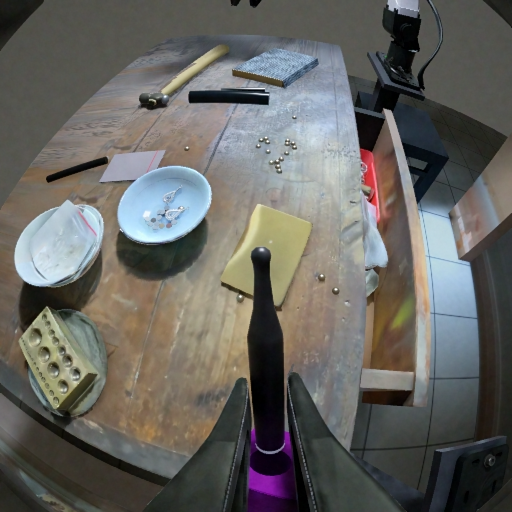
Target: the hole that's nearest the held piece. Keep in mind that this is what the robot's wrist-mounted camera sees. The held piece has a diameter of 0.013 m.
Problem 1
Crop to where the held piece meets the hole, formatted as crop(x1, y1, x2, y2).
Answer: crop(180, 320, 370, 510)
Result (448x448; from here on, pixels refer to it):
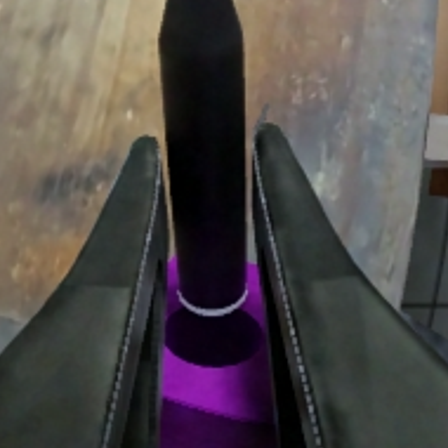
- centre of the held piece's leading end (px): (213, 297)
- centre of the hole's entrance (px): (212, 333)
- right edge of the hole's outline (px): (263, 337)
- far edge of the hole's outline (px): (216, 302)
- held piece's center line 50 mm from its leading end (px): (203, 84)
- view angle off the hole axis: 45 degrees
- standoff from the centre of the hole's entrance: 5 mm
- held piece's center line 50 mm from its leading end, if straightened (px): (236, 65)
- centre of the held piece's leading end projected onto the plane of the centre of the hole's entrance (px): (211, 313)
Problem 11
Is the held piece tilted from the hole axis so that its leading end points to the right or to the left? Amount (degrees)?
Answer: right, 5 degrees
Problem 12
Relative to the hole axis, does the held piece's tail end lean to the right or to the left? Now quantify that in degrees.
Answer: left, 5 degrees
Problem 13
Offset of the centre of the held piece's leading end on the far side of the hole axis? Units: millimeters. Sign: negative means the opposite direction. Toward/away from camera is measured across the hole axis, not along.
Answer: 6
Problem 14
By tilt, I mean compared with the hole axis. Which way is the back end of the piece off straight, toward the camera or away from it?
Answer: Toward the camera, by 8°.
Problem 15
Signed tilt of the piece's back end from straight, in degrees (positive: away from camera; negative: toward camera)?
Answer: -8°
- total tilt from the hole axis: 10 degrees
